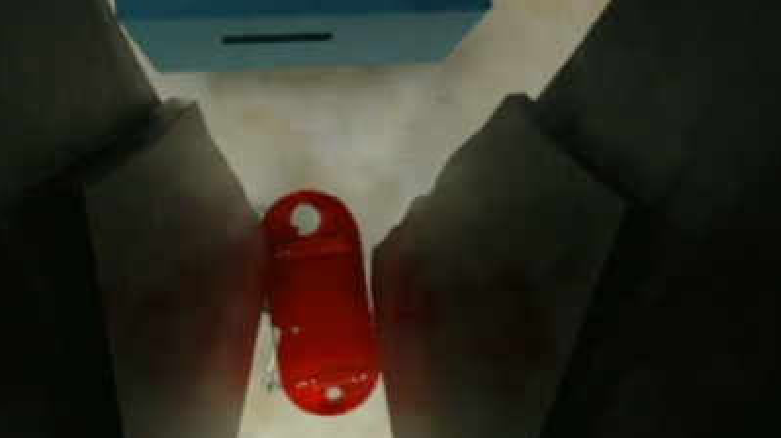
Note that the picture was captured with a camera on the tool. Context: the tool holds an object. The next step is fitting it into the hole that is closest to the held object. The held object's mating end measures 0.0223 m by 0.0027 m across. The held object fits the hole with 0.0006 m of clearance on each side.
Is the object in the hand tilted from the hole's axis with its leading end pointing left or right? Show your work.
Leading end at (300, 190)
30 mm back along its center line: (322, 327)
If it were straight, that would be at (311, 328)
The difference has a component of 11.2 px right
At about 4.64 px/mm, that's 11.2 / 4.64 = 2.4 mm
Its rear end leans asin(2.4 / 30) = 5° that way, so its leading end points left
Final answer: Left
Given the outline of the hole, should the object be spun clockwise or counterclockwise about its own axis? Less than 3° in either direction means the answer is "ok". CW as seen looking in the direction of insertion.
ok
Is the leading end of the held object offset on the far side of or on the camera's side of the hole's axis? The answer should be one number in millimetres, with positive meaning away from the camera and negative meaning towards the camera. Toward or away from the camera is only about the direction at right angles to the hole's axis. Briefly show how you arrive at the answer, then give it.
Leading end at (300, 190), hole at (277, 38)
Gap along the axis ≈ 32.8 mm
Pushed straight in, it lands at (288, 36)
Its miss has a component of 2.2 px towards the camera
Scale that way ≈ 1.94 px/mm
Offset = 2.2 / 1.94 = 1.1 mm
Final answer: -1.1
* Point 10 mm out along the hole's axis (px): (281, 85)
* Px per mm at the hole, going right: 4.7
